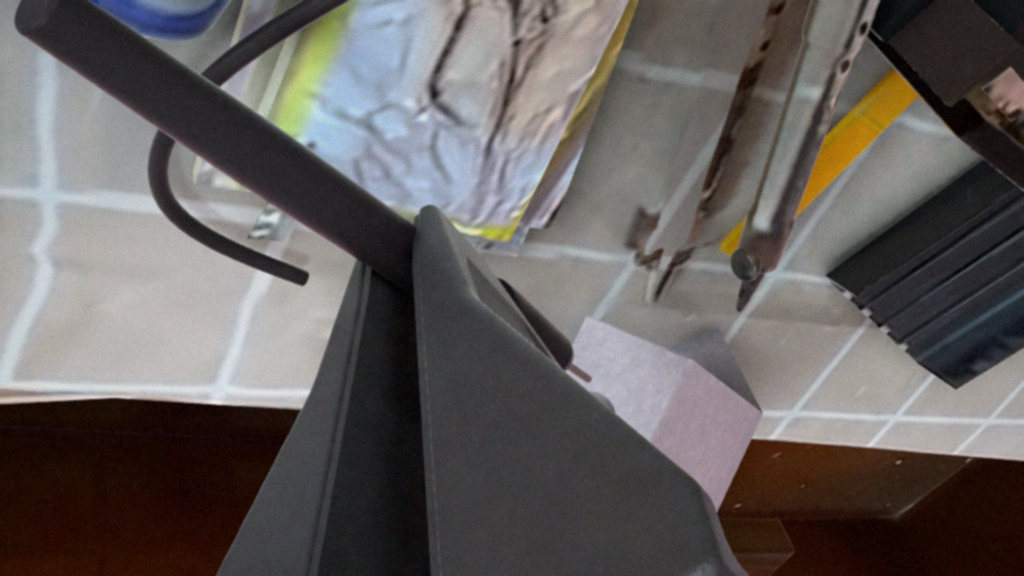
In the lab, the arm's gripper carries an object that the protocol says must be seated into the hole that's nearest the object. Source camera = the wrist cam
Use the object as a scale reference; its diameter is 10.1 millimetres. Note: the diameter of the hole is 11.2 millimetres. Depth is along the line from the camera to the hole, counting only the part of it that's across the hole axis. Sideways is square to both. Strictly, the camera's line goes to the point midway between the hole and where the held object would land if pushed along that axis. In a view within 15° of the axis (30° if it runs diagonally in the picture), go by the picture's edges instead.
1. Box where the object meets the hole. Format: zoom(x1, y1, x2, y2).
zoom(520, 270, 740, 490)
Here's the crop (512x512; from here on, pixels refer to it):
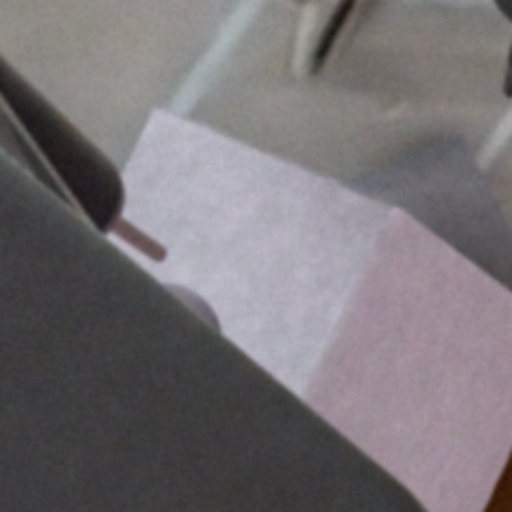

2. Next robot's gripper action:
Swing the object's back end 3° down in the image and 3° toward the camera, pivoting on its leading end. Move the object 7 mm down in the image and 6 mm away from the camera. Then push it straight in.
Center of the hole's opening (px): (160, 349)
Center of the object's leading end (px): (167, 259)
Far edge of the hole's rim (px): (107, 321)
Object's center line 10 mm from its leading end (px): (106, 217)
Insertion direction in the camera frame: [0.48, 0.31, 0.82]
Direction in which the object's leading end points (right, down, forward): [0.50, 0.37, 0.78]
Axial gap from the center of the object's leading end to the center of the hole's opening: 18 mm
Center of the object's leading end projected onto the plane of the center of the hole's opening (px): (258, 310)
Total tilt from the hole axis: 4°
